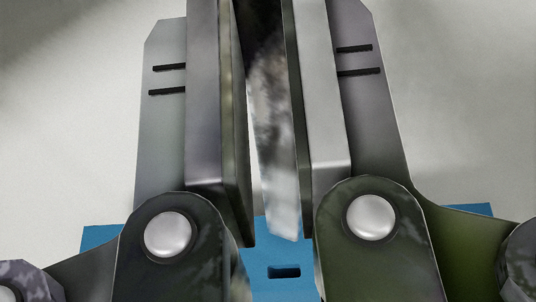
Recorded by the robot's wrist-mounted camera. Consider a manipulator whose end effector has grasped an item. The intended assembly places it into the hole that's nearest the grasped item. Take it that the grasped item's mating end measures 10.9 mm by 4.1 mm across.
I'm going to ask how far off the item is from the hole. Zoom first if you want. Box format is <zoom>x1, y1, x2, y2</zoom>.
<zoom>210, 152, 360, 302</zoom>
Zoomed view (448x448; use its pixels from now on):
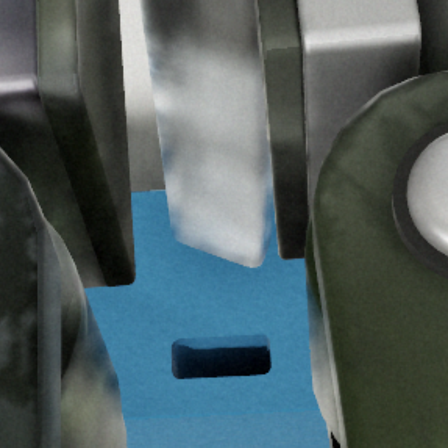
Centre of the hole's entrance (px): [220, 356]
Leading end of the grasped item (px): [221, 240]
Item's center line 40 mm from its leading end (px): [200, 43]
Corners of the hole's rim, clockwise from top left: [170, 338], [269, 333], [271, 374], [171, 379]
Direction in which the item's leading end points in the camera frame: [0.07, 0.54, 0.84]
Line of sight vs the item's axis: 24°
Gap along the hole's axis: 28.1 mm
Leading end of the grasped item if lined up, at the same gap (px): [205, 267]
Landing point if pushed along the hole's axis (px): [234, 332]
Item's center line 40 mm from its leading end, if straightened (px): [194, 50]
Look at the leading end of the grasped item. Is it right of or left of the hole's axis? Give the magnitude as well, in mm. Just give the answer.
Right, 2.1 mm
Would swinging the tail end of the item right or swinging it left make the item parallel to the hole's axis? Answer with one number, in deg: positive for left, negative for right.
1
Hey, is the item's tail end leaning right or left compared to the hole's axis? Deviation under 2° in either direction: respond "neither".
neither
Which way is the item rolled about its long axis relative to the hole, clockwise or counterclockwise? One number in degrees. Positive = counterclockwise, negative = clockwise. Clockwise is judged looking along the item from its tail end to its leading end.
-24
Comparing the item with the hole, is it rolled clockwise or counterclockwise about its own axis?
Clockwise
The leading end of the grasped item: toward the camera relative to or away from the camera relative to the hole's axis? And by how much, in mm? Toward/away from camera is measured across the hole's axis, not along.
Away, 2.7 mm
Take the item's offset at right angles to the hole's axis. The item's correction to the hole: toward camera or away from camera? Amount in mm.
Toward camera, 2.7 mm.
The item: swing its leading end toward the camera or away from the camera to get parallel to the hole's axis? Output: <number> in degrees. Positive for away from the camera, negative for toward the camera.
1
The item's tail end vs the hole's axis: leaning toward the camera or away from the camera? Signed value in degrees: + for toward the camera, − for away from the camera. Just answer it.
-1
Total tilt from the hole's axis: 1°
